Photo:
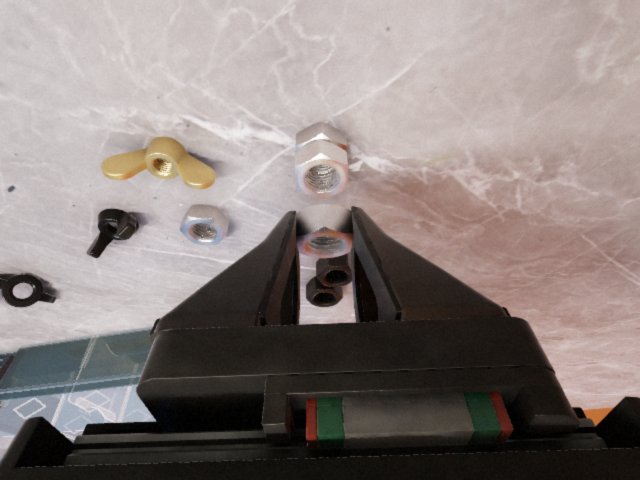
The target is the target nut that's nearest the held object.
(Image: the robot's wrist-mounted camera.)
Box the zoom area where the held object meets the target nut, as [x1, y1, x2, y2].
[220, 80, 400, 260]
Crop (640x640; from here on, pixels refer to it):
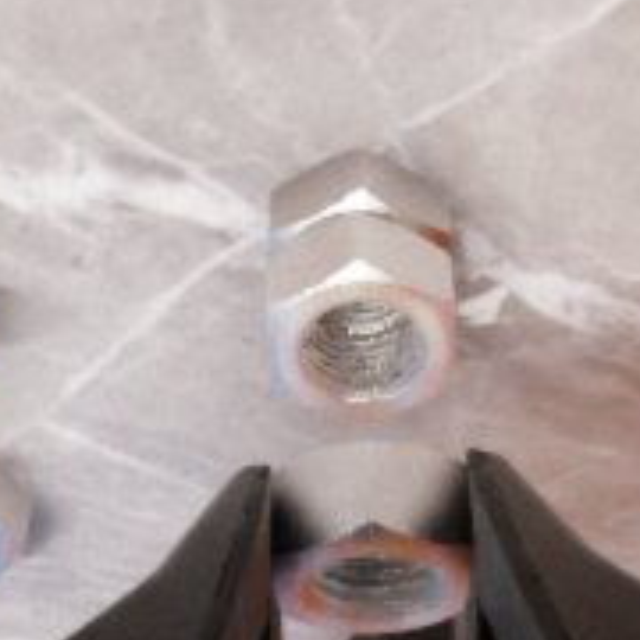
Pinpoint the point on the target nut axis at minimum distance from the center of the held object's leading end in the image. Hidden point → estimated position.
[366, 510]
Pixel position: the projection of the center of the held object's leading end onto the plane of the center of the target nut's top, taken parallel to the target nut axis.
[365, 337]
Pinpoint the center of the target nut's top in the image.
[361, 353]
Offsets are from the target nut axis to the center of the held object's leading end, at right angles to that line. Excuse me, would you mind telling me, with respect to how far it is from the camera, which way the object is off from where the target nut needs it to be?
Too near the camera
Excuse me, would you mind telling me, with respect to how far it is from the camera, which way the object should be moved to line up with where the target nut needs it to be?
Farther from the camera
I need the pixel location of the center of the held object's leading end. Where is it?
[370, 495]
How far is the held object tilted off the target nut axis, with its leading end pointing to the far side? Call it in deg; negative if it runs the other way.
-14
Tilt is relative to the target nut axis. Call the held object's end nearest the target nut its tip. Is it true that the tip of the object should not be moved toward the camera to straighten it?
Yes
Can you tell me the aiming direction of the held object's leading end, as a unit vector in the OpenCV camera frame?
[-0.03, -0.89, 0.45]
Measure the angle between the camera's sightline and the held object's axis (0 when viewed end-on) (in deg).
60°
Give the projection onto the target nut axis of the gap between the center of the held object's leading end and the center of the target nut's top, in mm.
27 mm
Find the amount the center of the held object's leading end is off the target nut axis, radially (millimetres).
3 mm
